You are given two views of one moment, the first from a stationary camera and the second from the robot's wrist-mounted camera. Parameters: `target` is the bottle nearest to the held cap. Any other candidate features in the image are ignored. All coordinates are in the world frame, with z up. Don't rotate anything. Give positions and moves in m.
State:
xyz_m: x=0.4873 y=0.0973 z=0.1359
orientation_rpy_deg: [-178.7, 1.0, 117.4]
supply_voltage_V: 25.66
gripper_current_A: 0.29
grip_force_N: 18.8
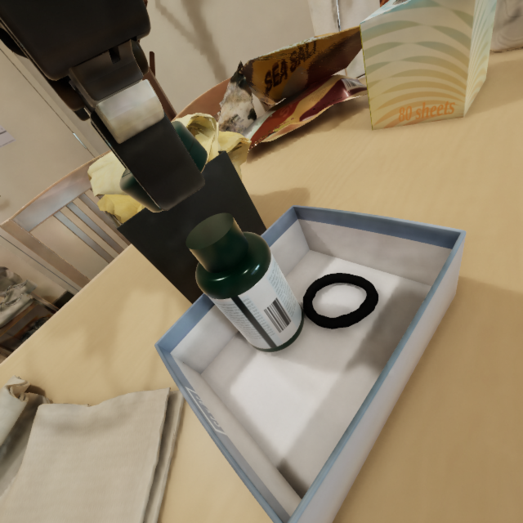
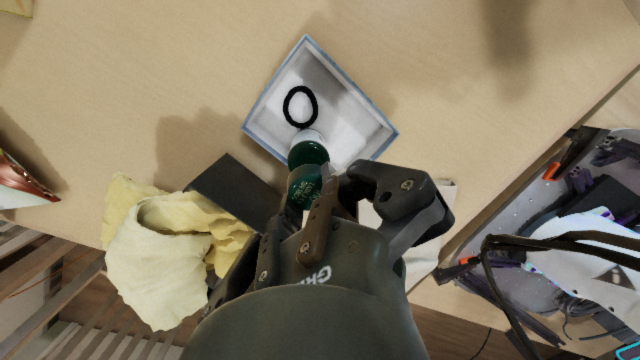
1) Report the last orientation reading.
[-178.7, 1.0, 117.4]
